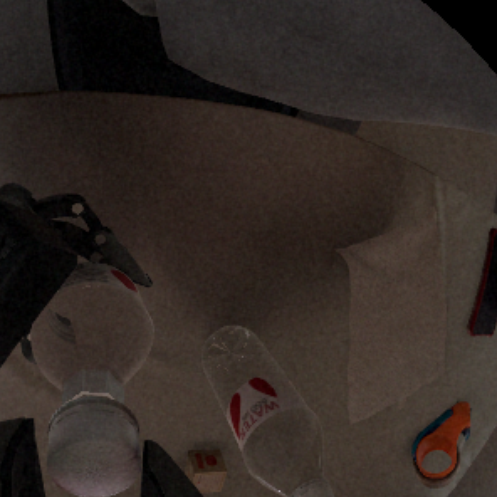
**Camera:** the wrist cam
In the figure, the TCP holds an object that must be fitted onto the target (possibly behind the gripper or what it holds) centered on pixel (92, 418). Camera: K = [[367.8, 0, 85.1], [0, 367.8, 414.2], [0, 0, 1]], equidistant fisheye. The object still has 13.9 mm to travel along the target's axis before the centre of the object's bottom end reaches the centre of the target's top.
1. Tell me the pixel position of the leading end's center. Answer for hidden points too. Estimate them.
(93, 432)
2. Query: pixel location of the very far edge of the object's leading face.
(93, 462)
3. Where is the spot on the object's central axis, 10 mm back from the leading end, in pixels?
(93, 451)
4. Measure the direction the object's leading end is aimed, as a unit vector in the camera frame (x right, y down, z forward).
[0.01, -0.66, 0.75]
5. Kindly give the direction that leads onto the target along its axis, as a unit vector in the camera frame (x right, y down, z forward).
[0.02, -0.63, 0.77]
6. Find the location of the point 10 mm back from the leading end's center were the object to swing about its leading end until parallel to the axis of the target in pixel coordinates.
(93, 451)
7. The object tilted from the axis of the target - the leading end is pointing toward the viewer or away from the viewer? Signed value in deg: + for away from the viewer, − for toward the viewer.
-2
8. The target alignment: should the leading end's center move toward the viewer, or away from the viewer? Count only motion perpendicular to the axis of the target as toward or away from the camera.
away
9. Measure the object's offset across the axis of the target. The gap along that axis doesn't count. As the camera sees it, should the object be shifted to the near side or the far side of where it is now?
the far side
